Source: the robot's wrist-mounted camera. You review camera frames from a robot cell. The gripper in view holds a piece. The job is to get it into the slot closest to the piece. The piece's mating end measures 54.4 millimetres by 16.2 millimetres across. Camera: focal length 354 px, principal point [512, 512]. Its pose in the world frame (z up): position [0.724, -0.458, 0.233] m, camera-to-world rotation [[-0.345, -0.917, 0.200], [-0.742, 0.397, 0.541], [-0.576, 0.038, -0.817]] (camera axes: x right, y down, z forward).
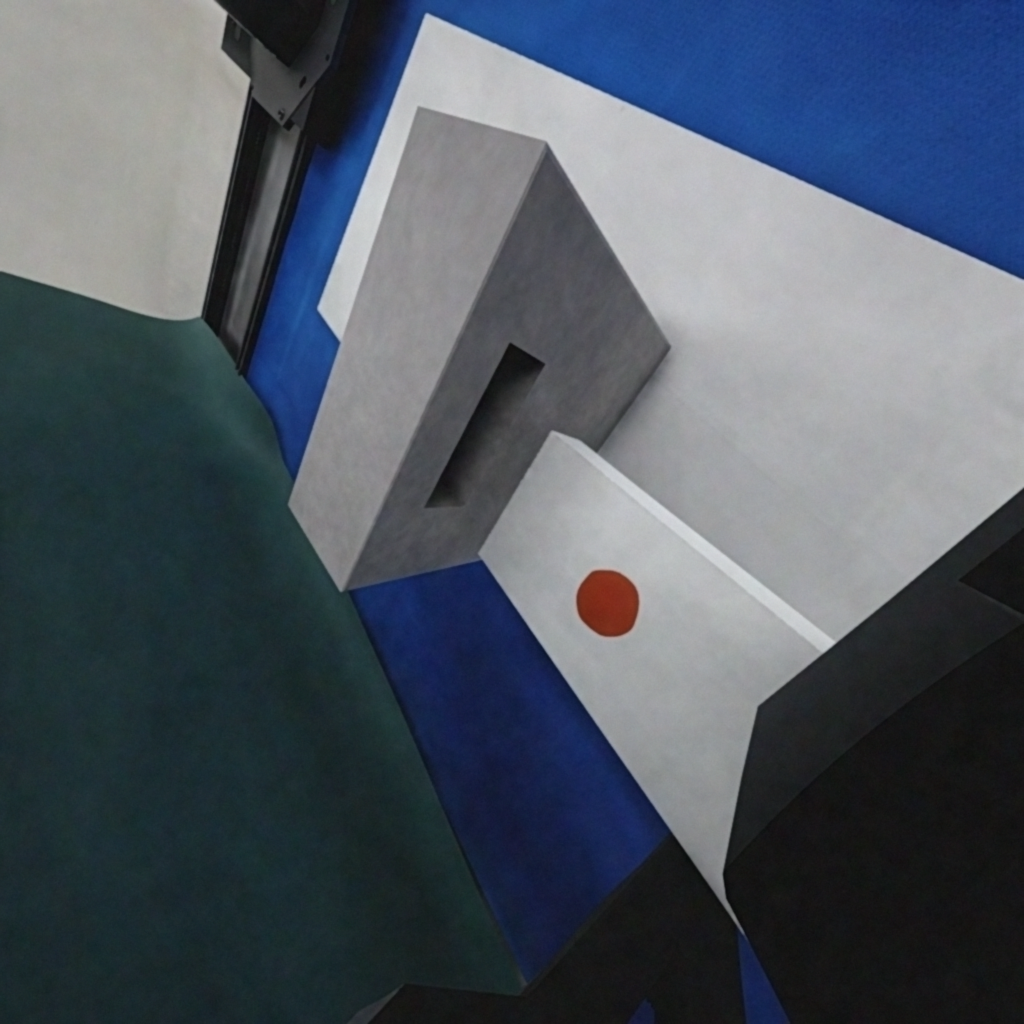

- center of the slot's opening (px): [482, 438]
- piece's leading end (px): [526, 499]
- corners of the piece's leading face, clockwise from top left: [551, 430], [579, 440], [507, 552], [477, 553]
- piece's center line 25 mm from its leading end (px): [568, 544]
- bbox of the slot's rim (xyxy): [423, 342, 545, 508]
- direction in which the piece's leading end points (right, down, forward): [-0.53, -0.62, 0.57]
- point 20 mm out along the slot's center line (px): [523, 474]
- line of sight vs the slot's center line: 53.4 deg
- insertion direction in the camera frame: [-0.65, -0.63, 0.43]

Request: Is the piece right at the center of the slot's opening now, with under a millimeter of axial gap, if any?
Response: no
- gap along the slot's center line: 14.5 mm
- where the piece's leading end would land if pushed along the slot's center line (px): [501, 475]
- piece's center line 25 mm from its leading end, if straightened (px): [575, 544]
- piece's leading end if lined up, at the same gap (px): [511, 463]

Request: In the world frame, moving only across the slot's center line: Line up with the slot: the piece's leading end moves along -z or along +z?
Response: +z

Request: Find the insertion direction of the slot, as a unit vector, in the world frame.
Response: [0.89, 0.46, 0.00]

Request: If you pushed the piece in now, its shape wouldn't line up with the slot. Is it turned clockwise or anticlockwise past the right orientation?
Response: It's turned anticlockwise past it.

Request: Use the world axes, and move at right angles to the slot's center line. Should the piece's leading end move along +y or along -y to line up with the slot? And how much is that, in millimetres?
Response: -y, 12.3 mm

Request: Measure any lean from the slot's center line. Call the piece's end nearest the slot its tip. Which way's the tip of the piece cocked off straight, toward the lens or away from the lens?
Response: Away

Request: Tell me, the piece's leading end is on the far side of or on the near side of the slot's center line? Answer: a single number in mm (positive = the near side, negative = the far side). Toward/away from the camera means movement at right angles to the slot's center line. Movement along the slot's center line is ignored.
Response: -25.1

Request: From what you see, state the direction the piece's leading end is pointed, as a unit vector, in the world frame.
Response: [0.87, 0.46, -0.18]

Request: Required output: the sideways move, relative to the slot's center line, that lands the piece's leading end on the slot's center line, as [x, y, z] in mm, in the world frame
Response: [6.4, -12.3, 21.6]
